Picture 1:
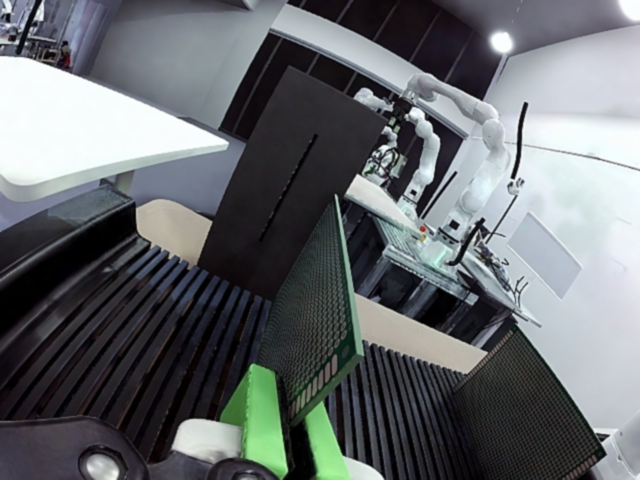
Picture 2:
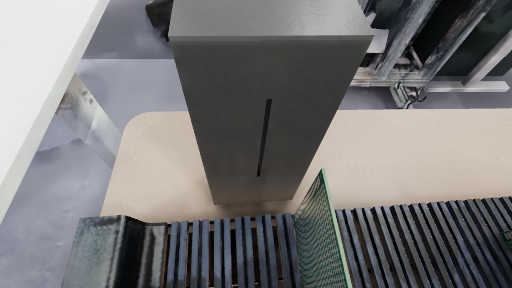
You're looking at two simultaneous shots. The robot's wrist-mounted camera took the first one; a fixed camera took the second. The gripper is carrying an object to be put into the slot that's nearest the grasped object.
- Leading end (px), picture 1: (302, 252)
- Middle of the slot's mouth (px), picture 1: (286, 190)
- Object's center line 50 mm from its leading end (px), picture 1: (294, 298)
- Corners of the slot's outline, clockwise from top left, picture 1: (314, 133), (318, 135), (261, 242), (258, 240)
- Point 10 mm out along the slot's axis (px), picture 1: (284, 193)
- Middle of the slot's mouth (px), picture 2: (262, 146)
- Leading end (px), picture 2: (305, 197)
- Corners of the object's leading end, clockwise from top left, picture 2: (321, 167), (324, 167), (295, 216), (292, 216)
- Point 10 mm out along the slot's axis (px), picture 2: (264, 162)
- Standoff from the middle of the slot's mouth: 23.6 mm
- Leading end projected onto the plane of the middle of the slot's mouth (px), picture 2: (298, 163)
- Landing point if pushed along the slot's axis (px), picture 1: (304, 237)
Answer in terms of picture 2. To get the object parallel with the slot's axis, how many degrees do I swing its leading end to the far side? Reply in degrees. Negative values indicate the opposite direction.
-1
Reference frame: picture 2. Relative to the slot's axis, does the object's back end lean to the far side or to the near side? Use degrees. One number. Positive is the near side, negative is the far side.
+1
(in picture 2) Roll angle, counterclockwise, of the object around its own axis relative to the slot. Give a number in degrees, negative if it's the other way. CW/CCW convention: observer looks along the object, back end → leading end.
0
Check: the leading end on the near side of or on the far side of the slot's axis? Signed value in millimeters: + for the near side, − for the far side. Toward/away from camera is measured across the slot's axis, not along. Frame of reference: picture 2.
-27.7
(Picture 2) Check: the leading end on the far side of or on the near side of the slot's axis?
Far side
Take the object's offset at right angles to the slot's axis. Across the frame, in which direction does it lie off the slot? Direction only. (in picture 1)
right
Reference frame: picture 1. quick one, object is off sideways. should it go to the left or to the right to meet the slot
to the left
